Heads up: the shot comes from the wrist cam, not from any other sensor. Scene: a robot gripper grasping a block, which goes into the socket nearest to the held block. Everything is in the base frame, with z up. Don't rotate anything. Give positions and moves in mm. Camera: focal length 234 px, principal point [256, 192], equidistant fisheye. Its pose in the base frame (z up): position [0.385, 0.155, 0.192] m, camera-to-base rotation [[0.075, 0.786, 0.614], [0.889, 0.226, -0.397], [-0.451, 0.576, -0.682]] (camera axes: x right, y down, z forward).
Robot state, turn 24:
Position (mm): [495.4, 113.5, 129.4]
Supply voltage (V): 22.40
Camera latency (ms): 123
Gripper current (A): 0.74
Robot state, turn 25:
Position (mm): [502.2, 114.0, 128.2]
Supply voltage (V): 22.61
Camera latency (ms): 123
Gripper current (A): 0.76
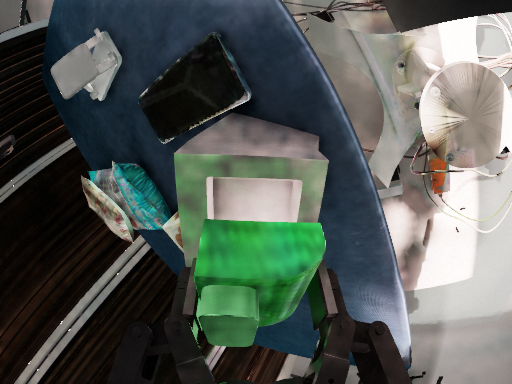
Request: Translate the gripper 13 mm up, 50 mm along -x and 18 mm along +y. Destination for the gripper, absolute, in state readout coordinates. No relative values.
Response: [452.2, 132.0, 141.2]

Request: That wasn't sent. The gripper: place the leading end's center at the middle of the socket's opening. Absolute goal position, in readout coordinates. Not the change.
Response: [505.8, 95.3, 100.8]

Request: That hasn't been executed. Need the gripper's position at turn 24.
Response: [495.4, 113.5, 129.4]
